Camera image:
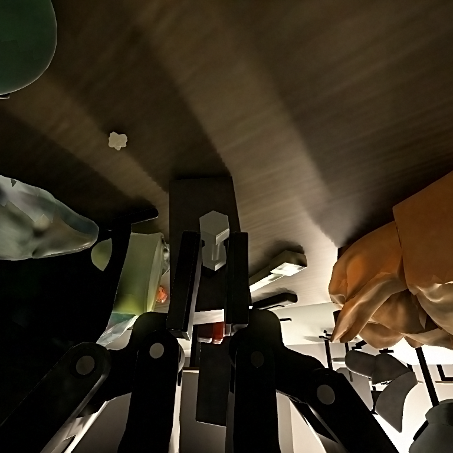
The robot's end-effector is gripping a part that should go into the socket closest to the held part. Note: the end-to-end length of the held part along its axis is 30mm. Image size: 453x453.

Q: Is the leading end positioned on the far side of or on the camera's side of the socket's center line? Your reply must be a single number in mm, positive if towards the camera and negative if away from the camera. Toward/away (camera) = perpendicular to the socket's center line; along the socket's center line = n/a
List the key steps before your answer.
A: Leading end at (213, 259), socket at (208, 266)
Gap along the axis ≈ 17.5 mm
Pushed straight in, it lands at (214, 272)
Its miss has a component of 6.3 px towards the camera
Scale that way ≈ 1.86 px/mm
Offset = 6.3 / 1.86 = 3.4 mm
Answer: 3.4
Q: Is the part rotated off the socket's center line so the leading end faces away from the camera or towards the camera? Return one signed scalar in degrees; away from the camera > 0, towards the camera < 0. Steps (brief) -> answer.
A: Leading end at (213, 259)
20 mm back along its center line: (214, 236)
If it were straight, that would be at (213, 238)
The difference has a component of 2.0 px away from the camera
At about 2.3 px/mm, that's 2.0 / 2.3 = 0.9 mm
Its tail end leans asin(0.9 / 20) = 3° that way, so its leading end points towards the camera
Answer: -3
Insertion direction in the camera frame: [-0.04, 0.50, 0.87]
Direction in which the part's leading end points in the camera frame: [-0.04, 0.54, 0.84]
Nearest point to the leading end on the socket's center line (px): (207, 252)
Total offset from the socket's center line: 4.4 mm
